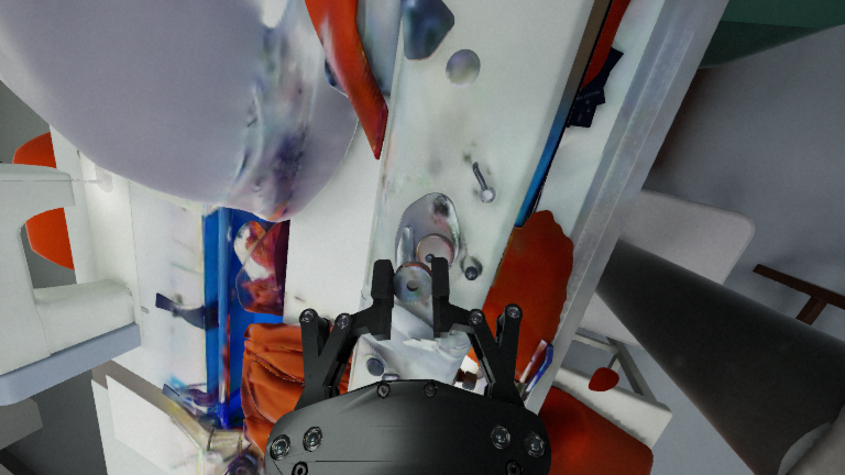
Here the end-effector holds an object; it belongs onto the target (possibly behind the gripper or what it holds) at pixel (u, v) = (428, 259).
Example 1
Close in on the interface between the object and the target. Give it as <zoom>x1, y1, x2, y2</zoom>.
<zoom>360, 210, 480, 330</zoom>
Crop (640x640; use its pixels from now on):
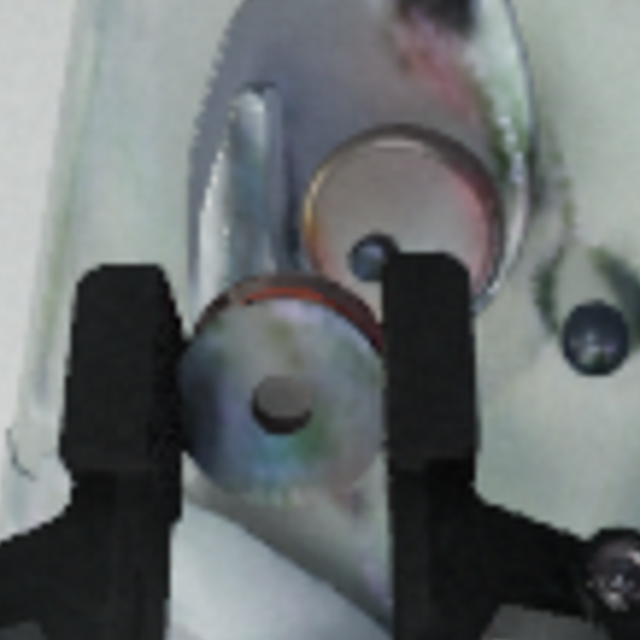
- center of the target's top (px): [368, 263]
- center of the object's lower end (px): [288, 371]
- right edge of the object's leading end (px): [395, 372]
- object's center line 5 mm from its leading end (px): [285, 391]
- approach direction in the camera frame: [0.28, -0.21, 0.94]
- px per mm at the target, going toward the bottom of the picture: 7.9
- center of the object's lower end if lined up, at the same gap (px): [290, 350]
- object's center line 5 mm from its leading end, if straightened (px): [272, 390]
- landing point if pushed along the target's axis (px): [367, 281]
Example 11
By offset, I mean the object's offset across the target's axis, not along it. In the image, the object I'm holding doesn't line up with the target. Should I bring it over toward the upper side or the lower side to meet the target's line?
upper
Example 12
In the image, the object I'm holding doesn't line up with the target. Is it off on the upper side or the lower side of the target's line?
lower
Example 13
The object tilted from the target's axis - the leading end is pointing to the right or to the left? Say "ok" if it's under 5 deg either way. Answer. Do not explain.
left
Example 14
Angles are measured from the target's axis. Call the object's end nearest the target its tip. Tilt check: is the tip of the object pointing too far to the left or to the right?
left
